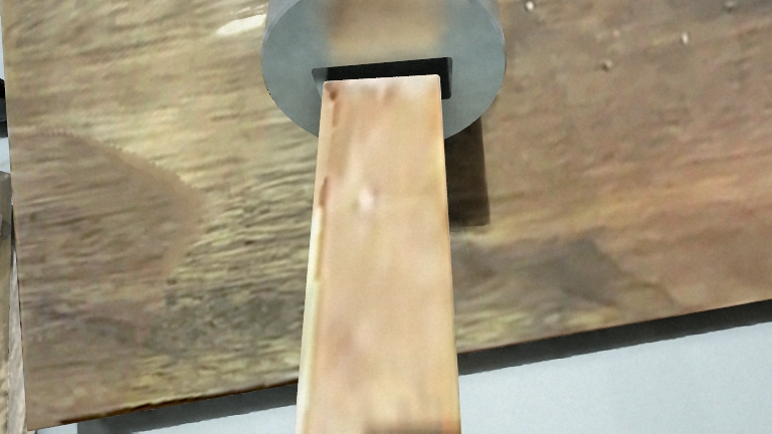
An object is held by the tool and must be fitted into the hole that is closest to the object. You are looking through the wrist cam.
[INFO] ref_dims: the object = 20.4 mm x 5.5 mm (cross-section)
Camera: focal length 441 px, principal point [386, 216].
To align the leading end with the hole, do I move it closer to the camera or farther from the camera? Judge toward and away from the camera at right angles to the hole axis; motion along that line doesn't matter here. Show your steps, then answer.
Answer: Leading end at [382, 87], hole at [383, 84]
Gap along the axis ≈ 5.2 mm
Pushed straight in, it lands at [382, 65]
Its miss has a component of 18.7 px closer to the camera
Scale that way ≈ 3.83 px/mm
Offset = 18.7 / 3.83 = 4.9 mm
Answer: Farther
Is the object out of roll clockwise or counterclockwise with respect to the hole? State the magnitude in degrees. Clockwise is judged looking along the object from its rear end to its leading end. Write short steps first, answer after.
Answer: Across its leading end, its midline runs from [325, 90] to [439, 84]
Matched to the hole, that would run from [326, 91] to [439, 83]
So it's rolled about 1° clockwise
Answer: Clockwise, 1 degree
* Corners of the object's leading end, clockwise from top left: [322, 80], [439, 73], [439, 94], [329, 100]
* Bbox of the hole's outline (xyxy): [310, 56, 452, 108]
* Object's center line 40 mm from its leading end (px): [379, 310]
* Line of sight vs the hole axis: 48 degrees
